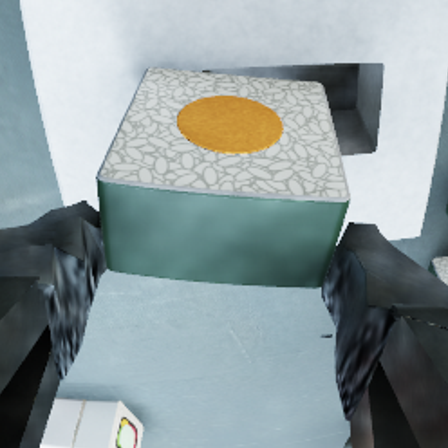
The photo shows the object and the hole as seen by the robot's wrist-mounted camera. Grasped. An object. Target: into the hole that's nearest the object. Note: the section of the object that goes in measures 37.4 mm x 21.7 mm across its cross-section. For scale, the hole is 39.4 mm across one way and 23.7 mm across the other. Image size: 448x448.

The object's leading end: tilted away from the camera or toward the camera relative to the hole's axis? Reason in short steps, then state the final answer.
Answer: If it were straight, the object would be seen about 28° from end-on
It's seen about 32° from end-on
Its back end leans 32 - 28 = 4° away from the camera, so its leading end points toward the camera
Final answer: toward

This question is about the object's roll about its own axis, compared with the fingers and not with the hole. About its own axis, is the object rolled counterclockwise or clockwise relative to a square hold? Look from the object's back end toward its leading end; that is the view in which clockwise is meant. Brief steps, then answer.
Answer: Across its leading end, its midline runs from [146, 107] to [315, 122]
Square in the fingers, that would run from [146, 105] to [314, 125]
So it's rolled about 2° counterclockwise
Final answer: counterclockwise

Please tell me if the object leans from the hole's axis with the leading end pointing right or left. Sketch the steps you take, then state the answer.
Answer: Leading end at [230, 116]
30 mm back along its center line: [223, 211]
If it were straight, that would be at [227, 202]
The difference has a component of 5.4 px left
At about 6.09 px/mm, that's 5.4 / 6.09 = 0.9 mm
Its back end leans asin(0.9 / 30) = 2° that way, so its leading end points right
Final answer: right

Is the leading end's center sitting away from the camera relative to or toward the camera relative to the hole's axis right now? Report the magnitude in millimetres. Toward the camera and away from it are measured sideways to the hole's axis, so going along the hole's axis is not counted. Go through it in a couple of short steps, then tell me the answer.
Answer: Leading end at [230, 116], hole at [294, 114]
Gap along the axis ≈ 1.1 mm
Pushed straight in, it lands at [231, 113]
Its miss has a component of 6.8 px toward the camera
Scale that way ≈ 4.01 px/mm
Offset = 6.8 / 4.01 = 1.7 mm
Final answer: 1.7 mm toward

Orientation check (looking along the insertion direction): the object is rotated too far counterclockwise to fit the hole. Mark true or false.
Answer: False

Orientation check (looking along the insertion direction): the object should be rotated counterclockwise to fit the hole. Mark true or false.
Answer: True

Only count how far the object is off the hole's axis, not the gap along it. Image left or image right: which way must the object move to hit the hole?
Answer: Image right

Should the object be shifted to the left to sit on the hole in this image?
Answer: No

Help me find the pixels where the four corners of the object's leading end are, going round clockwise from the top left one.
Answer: [146, 65], [323, 81], [307, 160], [146, 146]

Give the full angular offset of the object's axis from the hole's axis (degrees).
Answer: 4
